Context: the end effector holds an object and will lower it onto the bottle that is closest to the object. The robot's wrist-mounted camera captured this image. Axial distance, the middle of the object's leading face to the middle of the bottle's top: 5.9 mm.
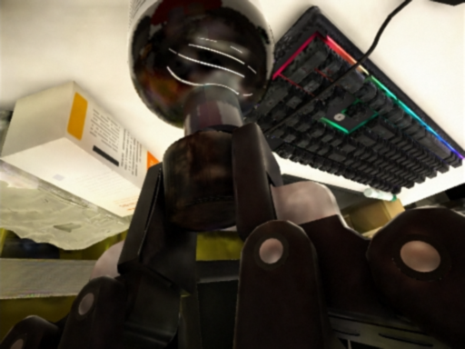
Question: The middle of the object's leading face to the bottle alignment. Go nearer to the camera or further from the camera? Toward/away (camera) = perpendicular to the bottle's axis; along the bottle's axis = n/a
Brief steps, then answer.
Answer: Leading end at [205, 157], bottle at [217, 145]
Gap along the axis ≈ 5.9 mm
Pushed straight on, it lands at [203, 142]
Its miss has a component of 5.0 px nearer to the camera
Scale that way ≈ 1.74 px/mm
Offset = 5.0 / 1.74 = 2.9 mm
Final answer: Further
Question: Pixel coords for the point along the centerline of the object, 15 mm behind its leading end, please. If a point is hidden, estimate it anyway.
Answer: [212, 200]
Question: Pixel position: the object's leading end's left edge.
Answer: [163, 164]
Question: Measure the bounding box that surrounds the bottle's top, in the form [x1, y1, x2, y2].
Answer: [185, 124, 249, 163]
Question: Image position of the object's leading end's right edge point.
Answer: [247, 151]
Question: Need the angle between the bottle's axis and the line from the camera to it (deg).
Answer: 55
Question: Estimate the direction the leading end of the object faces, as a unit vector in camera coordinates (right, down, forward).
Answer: [-0.17, -0.86, 0.48]
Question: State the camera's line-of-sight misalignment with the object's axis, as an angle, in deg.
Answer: 57
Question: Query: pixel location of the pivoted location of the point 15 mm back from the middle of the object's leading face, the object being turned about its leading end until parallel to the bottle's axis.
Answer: [212, 200]
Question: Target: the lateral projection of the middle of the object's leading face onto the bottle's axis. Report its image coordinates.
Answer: [220, 160]
